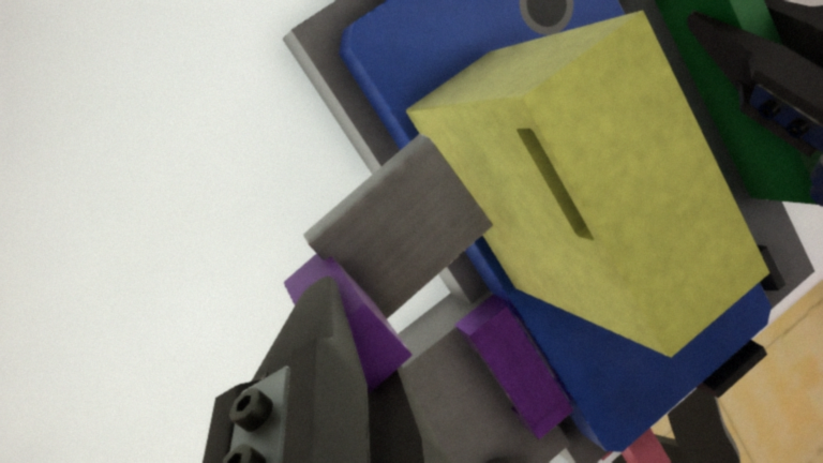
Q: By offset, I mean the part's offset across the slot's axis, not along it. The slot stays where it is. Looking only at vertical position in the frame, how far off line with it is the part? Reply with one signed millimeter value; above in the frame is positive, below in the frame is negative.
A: +14 mm

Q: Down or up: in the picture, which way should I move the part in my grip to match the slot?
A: down

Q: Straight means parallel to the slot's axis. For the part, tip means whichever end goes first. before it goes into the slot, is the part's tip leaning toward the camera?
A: yes

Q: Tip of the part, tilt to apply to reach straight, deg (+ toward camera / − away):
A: -8°

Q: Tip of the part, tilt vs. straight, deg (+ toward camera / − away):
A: 8°

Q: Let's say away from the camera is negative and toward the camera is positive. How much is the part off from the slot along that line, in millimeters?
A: -9 mm

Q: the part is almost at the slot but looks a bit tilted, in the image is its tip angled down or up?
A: its tip is angled up.

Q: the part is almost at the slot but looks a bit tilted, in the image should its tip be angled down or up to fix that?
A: its tip should be angled down.
